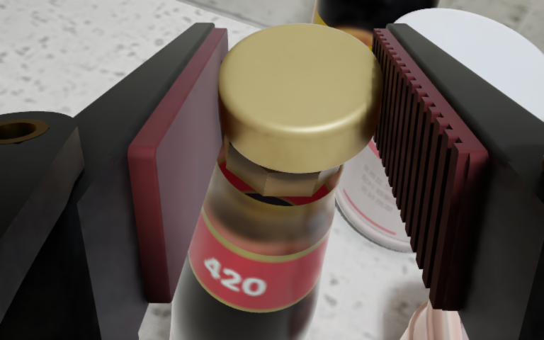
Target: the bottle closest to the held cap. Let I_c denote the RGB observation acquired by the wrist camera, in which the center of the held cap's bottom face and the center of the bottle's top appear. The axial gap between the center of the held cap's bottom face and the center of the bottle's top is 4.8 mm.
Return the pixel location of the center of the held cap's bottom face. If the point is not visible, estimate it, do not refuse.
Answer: [298, 113]
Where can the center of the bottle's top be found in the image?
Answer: [286, 127]
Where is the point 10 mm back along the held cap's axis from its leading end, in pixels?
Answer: [299, 78]
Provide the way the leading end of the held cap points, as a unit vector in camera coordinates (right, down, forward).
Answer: [0.02, 0.63, 0.78]
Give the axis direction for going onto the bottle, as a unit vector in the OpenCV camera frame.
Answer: [-0.15, 0.62, 0.77]
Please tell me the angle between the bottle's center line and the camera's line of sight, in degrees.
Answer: 45 deg
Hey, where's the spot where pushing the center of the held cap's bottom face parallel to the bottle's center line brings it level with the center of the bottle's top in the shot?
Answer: [294, 128]
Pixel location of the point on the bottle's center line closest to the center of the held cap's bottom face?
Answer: [290, 111]
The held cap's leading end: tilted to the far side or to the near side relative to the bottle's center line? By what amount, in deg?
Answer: far side, 2 deg
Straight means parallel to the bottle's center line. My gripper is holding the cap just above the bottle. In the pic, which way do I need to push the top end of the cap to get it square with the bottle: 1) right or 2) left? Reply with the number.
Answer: 1
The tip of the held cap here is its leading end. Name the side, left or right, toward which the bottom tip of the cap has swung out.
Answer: right
